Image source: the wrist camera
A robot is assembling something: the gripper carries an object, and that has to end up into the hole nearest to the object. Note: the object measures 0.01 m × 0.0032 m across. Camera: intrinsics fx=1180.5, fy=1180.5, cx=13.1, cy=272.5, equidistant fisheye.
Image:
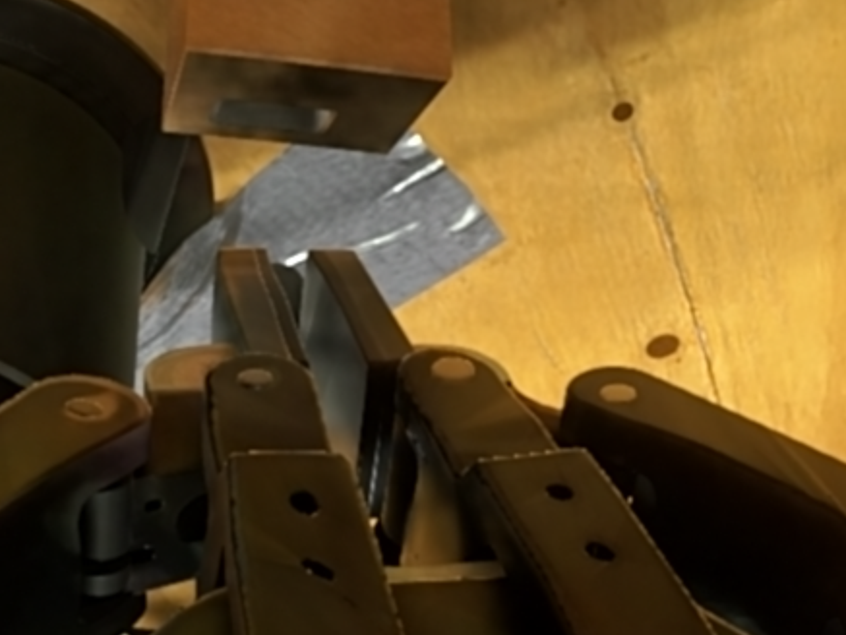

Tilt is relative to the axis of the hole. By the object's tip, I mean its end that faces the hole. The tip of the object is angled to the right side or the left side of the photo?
It is angled to the left side.
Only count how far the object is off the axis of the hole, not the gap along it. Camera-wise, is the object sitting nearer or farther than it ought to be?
farther
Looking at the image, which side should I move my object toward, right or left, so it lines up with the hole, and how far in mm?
Left, 1.0 mm
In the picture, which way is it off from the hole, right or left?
right
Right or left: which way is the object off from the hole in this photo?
It's off to the right.
